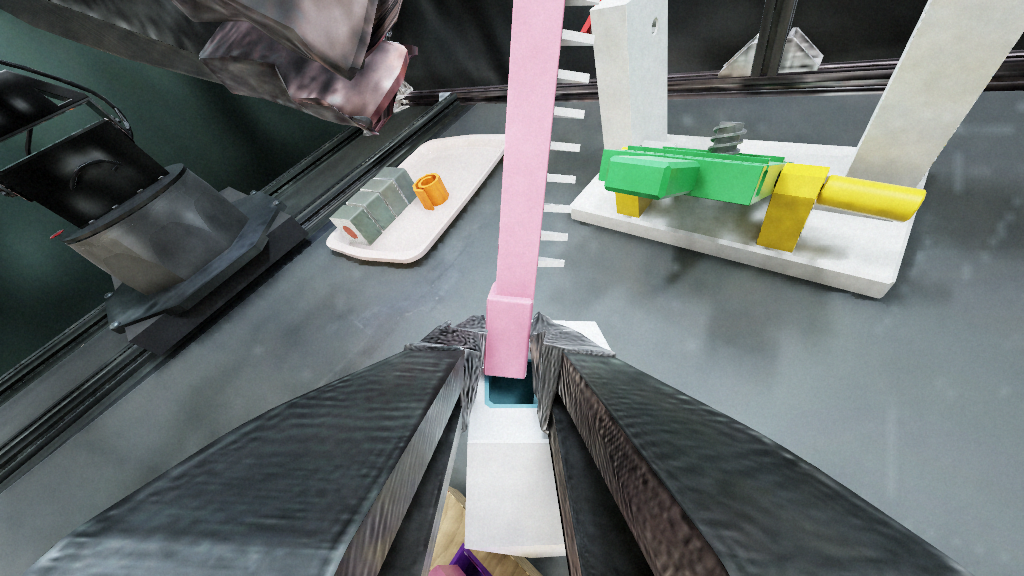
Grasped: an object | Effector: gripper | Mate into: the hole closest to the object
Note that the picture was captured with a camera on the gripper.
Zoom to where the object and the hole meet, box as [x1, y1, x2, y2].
[390, 190, 680, 480]
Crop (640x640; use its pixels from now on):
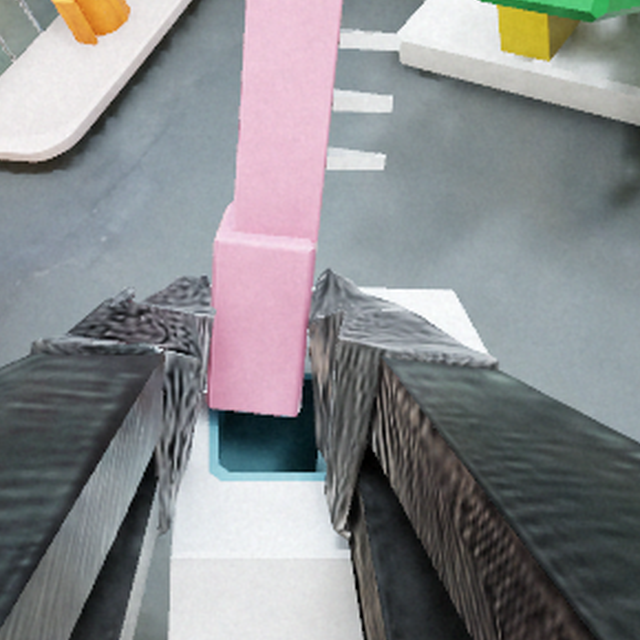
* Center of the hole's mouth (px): (277, 422)
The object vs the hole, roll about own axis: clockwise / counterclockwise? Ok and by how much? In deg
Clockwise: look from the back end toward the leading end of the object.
Clockwise, 9.0°
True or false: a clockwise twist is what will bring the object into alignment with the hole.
False
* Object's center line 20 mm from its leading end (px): (267, 249)
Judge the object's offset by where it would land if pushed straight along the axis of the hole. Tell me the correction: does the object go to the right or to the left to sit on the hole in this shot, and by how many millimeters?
To the right, 3.3 millimeters
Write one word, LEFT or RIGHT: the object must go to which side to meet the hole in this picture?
RIGHT
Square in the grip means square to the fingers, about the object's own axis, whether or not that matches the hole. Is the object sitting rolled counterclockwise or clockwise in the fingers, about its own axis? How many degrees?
Clockwise, 5.1°
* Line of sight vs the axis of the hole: 48.5°
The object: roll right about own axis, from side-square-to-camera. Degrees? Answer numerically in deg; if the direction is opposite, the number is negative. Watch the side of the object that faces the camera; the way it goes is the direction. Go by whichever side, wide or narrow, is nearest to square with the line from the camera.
-2.7
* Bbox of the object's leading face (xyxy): [204, 354, 302, 422]
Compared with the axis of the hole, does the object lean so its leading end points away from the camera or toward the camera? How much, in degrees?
Toward, 5.4°
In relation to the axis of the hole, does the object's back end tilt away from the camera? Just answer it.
Yes
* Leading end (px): (256, 386)
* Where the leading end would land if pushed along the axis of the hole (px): (254, 404)
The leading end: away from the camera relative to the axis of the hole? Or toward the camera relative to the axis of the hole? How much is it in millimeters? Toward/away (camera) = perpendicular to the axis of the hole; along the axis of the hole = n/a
Away, 3.1 mm
